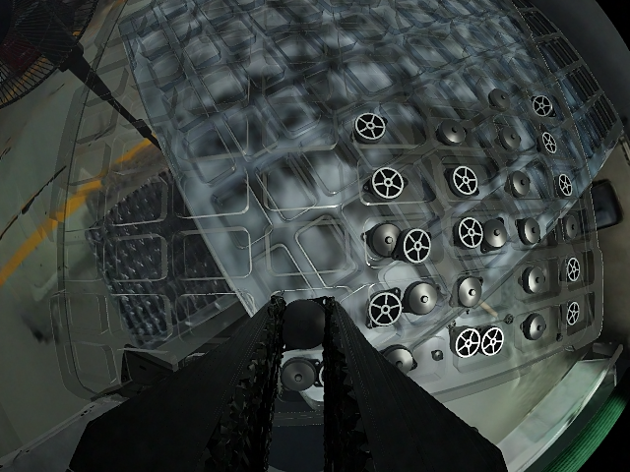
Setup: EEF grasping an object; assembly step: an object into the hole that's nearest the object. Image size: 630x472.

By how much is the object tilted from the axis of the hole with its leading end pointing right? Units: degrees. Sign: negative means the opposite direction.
-0.5
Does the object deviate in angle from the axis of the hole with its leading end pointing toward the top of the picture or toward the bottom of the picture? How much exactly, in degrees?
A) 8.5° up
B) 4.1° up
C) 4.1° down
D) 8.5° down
D
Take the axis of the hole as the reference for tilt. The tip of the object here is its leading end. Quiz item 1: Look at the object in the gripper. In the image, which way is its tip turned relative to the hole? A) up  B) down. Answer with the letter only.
B
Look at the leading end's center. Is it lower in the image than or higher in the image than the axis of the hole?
Higher
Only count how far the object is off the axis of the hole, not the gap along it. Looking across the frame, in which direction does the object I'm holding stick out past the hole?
To the left.
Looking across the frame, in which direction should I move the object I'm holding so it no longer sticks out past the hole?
To the right.
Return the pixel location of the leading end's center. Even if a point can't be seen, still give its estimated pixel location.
[304, 323]
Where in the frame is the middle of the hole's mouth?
[312, 315]
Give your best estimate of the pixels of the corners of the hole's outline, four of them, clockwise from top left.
[267, 291], [353, 284], [356, 337], [272, 343]
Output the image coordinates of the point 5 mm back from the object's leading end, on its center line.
[304, 324]
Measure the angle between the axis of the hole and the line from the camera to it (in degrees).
9.9
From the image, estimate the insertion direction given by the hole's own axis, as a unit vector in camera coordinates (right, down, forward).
[-0.03, 0.11, 0.99]
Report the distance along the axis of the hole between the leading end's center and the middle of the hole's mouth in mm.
Hard to tell when looking along the axis: probably 25 to 40 mm. A side view would help.
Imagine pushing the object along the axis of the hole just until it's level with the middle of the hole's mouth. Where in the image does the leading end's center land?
[304, 311]
